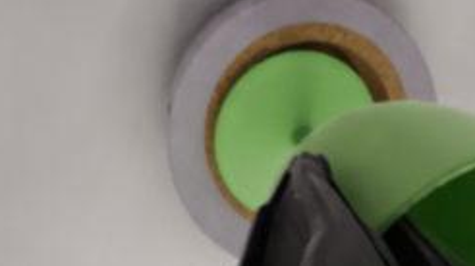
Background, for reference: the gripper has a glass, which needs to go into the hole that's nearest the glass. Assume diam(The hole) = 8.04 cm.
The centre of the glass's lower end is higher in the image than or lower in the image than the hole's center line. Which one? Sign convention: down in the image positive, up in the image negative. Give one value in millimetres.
1.4
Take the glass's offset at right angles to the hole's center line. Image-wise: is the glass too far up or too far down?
Too far down
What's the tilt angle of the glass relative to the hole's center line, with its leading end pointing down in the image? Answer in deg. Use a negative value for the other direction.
0
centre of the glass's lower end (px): (298, 133)
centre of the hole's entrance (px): (311, 127)
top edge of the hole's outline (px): (312, 41)
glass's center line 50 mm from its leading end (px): (331, 169)
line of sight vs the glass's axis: 21°
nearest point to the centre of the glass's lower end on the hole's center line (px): (313, 129)
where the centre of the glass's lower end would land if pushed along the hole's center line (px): (297, 131)
